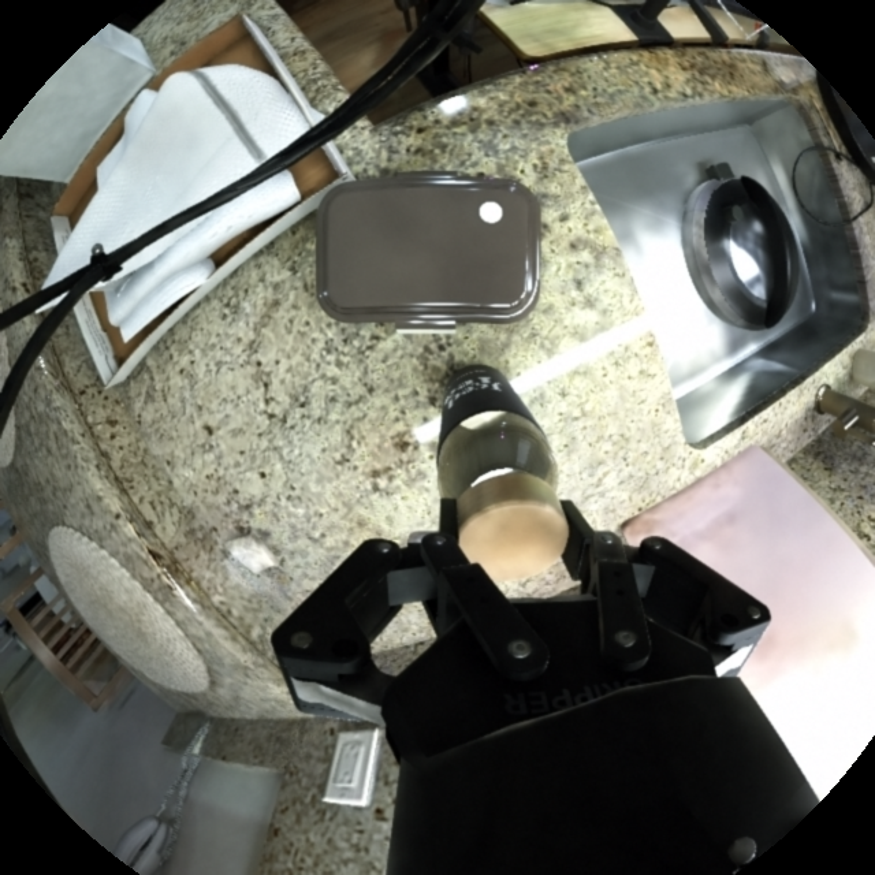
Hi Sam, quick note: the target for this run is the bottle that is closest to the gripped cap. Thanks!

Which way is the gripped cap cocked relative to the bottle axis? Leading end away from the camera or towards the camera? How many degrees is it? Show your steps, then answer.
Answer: If it were straight, the gripped cap would be seen about 33° from end-on
It's seen about 43° from end-on
Its rear end leans 43 - 33 = 10° away from the camera, so its leading end points towards the camera
Answer: towards, 10°
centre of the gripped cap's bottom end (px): (506, 514)
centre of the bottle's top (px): (505, 508)
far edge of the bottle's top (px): (512, 541)
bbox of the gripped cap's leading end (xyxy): [452, 470, 558, 551]
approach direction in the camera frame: [0.04, -0.35, 0.94]
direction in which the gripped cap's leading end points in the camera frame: [0.03, -0.49, 0.87]
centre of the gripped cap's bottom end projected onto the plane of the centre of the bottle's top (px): (505, 509)
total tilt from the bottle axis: 9°
